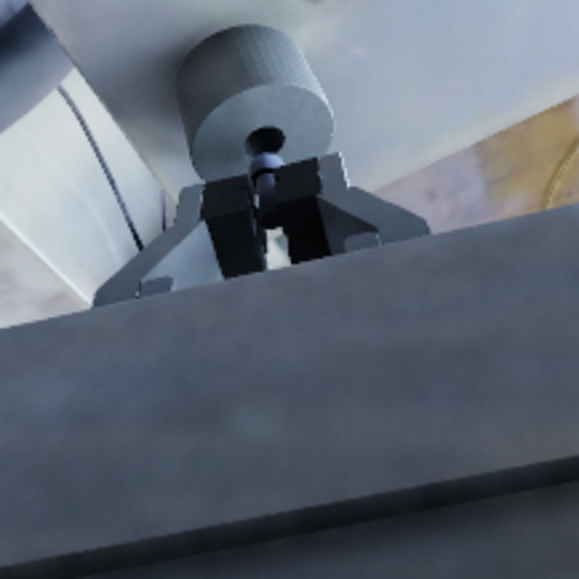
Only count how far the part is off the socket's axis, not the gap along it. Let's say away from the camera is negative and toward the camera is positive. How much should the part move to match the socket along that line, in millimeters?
+2.9 mm
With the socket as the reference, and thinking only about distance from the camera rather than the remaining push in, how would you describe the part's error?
Further from the camera than the target
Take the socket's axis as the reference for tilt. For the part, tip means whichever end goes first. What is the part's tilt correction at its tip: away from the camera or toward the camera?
The tip needs 9° toward the camera.
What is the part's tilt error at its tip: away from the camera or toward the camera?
The tip is off by 9° away from the camera.
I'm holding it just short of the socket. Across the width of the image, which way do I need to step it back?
To the right.
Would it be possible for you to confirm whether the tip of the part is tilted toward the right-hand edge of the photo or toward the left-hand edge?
It is tilted toward the right-hand edge.
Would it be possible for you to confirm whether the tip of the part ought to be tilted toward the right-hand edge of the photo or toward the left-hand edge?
It ought to be tilted toward the left-hand edge.
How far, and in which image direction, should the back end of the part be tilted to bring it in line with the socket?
10° to the right
